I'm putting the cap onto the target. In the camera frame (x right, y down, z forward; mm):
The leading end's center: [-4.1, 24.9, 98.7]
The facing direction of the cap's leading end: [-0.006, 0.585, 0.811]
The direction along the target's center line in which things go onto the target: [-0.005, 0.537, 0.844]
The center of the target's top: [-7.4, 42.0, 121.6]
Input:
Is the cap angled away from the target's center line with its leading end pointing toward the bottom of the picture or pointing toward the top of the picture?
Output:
down
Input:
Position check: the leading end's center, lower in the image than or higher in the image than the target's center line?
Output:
higher
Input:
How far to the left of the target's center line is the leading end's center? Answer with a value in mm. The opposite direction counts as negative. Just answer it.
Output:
-3.1
